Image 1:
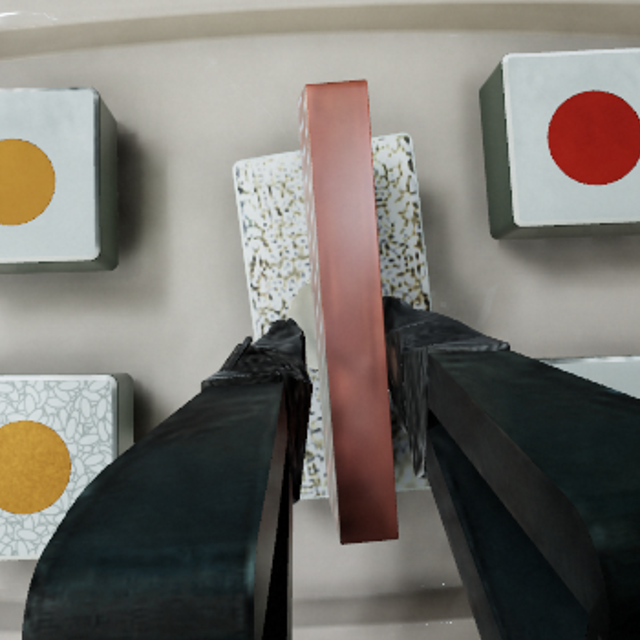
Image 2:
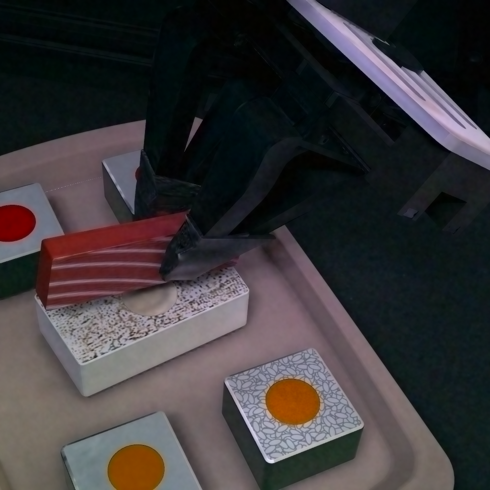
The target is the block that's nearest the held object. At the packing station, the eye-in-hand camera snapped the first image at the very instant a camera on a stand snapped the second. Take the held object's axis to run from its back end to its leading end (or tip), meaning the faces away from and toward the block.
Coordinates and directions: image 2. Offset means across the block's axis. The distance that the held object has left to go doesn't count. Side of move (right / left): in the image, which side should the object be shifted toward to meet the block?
Right
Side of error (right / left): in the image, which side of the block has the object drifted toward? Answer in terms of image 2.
Left
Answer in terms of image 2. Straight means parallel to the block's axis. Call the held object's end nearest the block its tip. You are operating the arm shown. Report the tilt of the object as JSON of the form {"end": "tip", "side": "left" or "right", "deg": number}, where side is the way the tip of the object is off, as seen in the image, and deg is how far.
{"end": "tip", "side": "left", "deg": 10.0}
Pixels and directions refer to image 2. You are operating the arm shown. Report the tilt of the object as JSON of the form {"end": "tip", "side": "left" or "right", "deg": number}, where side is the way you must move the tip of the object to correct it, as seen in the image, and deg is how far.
{"end": "tip", "side": "right", "deg": 10.0}
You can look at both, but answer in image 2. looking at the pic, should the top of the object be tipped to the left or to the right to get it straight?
left
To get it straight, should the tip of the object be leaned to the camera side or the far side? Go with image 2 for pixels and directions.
Lean it 4.4° to the far side.
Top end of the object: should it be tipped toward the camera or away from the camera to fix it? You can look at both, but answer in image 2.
toward
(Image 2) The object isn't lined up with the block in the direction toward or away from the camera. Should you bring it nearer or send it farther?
Farther
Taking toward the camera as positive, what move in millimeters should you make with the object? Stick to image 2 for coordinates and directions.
-2.1 mm
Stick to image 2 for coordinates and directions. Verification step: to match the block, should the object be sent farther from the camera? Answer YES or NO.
YES
